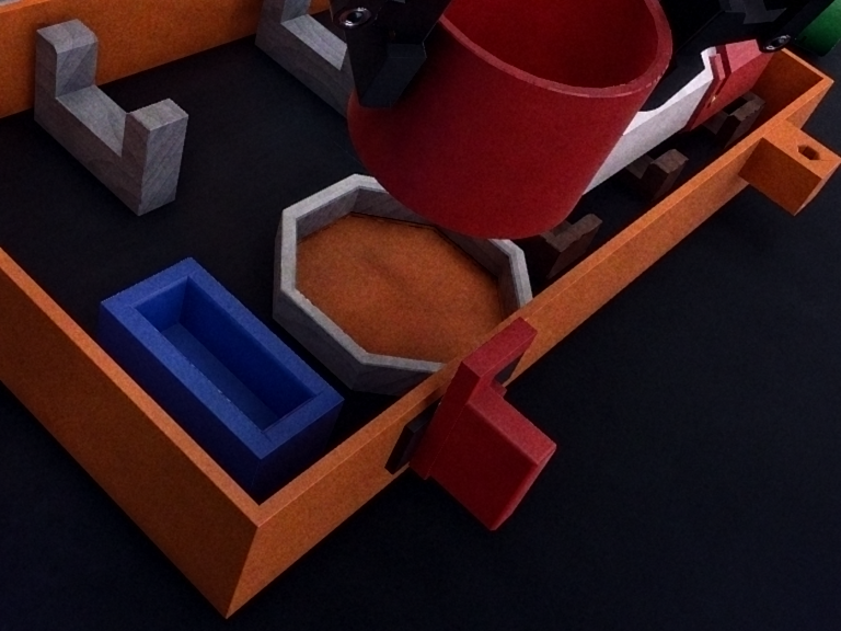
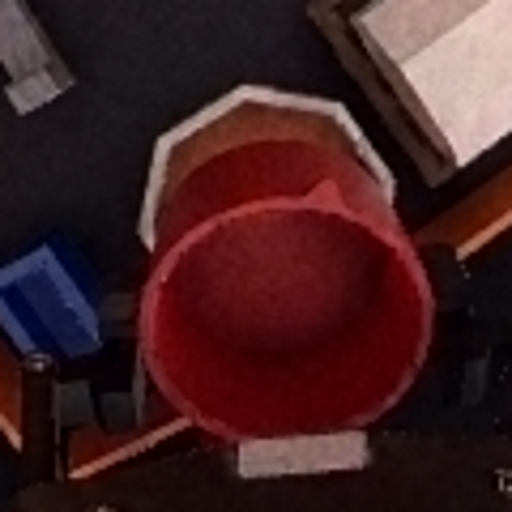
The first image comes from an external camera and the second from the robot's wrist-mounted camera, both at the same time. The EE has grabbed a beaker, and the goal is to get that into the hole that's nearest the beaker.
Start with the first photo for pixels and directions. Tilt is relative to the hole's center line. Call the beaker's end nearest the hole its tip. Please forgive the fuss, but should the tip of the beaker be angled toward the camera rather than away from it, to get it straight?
Yes
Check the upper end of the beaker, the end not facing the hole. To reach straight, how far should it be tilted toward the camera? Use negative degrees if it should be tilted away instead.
-6°
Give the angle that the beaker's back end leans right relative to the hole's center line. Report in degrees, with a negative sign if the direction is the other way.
3
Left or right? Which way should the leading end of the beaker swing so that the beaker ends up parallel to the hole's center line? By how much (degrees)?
right, 3°
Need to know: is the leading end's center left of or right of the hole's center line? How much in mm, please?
right, 0.8 mm
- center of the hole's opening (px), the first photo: (411, 268)
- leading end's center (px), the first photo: (467, 143)
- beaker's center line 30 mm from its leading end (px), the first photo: (519, 40)
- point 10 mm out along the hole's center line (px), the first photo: (422, 240)
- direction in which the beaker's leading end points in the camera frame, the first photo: [-0.32, 0.56, 0.76]
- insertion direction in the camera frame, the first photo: [-0.29, 0.65, 0.70]
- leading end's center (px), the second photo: (277, 251)
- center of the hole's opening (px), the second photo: (267, 210)
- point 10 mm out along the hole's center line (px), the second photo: (268, 218)
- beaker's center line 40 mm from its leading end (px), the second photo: (286, 326)
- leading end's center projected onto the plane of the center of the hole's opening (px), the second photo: (270, 212)
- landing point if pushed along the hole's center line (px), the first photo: (414, 269)
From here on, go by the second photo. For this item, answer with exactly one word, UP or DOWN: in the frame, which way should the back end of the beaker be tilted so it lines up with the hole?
UP
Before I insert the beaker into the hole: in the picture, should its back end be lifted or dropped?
Lifted
